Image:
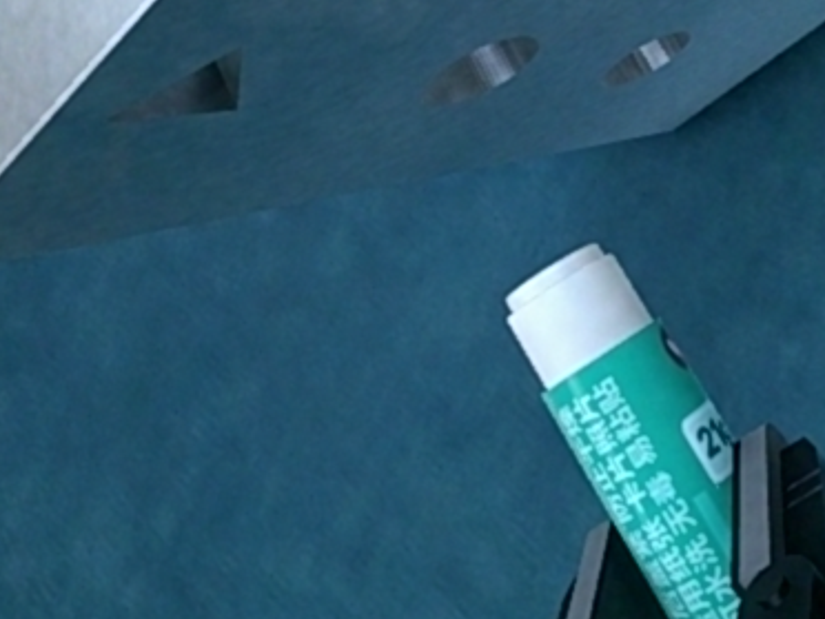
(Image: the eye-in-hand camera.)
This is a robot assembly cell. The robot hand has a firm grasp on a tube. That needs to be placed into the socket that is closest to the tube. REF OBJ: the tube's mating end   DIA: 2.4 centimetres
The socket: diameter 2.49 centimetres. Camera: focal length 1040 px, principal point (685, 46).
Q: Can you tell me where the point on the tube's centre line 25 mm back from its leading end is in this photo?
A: (625, 396)

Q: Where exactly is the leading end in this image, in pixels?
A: (552, 271)

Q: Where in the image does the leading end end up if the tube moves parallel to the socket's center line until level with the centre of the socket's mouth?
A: (453, 79)

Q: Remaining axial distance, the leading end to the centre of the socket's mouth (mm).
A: 41 mm

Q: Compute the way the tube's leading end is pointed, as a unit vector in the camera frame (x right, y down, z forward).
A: [-0.54, -0.82, 0.21]

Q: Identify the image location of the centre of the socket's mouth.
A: (481, 72)

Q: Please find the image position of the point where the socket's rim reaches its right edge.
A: (539, 42)

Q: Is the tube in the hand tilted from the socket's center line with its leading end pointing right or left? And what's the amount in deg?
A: Left, 3.2°

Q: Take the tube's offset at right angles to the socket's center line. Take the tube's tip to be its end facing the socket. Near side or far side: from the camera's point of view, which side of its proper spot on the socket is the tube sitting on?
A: Near side

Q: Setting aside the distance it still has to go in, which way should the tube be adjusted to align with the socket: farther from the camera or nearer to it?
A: Farther

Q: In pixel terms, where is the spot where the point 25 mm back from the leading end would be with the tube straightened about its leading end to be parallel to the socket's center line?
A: (618, 400)

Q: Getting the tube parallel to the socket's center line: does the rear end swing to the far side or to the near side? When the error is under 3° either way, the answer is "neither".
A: neither

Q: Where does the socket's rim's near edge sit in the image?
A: (471, 52)

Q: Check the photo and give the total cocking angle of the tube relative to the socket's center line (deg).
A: 3.6°
